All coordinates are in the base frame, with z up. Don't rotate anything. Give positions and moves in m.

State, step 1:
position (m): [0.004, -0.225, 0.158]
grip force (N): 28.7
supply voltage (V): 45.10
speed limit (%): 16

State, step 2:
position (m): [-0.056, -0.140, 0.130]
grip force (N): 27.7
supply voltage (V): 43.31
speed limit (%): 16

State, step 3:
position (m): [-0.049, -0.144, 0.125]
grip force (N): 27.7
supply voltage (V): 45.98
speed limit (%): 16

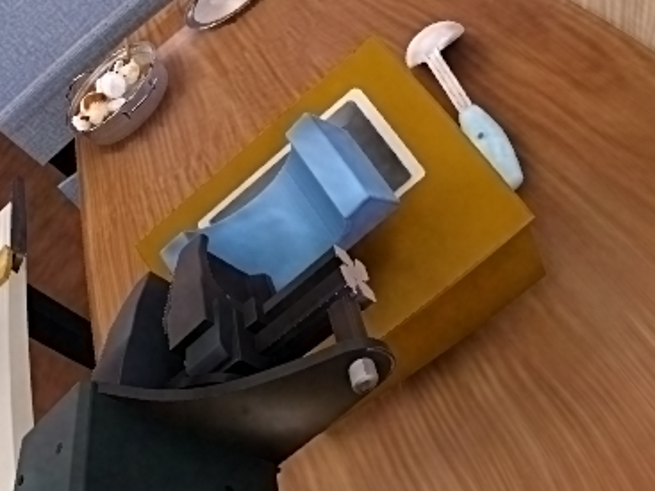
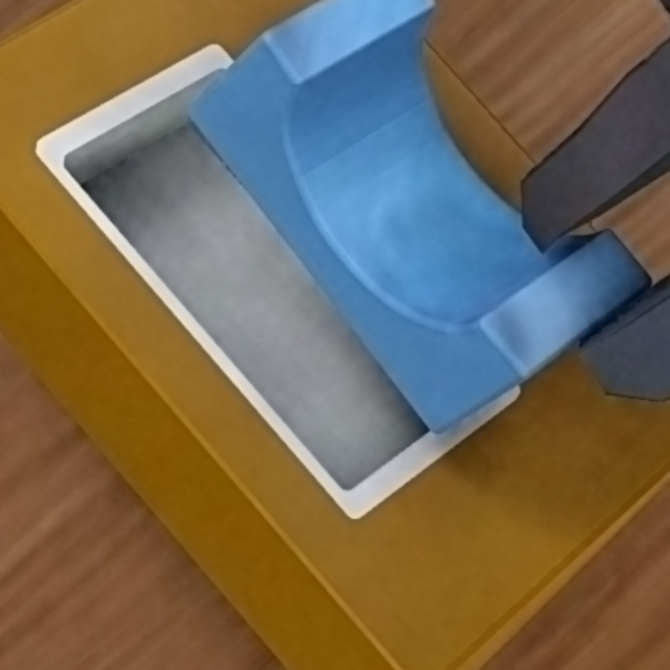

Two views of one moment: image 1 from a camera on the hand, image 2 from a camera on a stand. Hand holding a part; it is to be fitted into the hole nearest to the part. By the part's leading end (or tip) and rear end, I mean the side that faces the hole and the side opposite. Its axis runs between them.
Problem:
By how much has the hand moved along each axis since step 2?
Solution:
[0.007, -0.004, -0.005]
